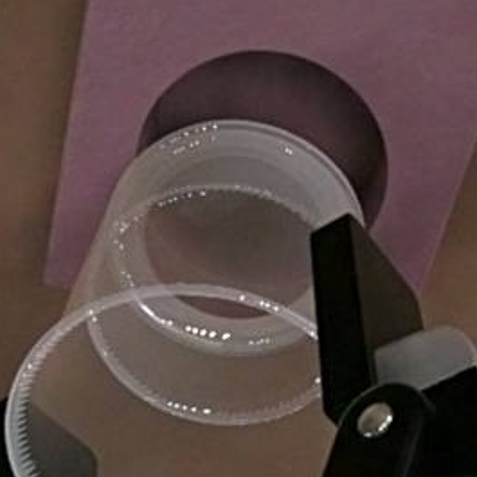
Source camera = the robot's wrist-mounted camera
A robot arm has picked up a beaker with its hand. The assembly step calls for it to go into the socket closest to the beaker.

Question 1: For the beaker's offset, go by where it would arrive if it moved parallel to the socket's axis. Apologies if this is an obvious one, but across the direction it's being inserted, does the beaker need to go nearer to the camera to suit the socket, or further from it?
nearer

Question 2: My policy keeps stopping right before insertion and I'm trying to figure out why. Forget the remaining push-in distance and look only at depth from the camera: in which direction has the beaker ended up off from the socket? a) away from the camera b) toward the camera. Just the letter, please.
a

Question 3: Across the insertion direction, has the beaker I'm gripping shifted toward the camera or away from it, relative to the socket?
It has shifted away from the camera.

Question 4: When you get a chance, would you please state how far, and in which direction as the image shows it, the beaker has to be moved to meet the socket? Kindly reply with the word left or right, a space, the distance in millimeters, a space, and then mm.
right 2 mm

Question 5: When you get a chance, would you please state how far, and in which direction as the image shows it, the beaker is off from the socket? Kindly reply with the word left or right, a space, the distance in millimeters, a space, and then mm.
left 2 mm
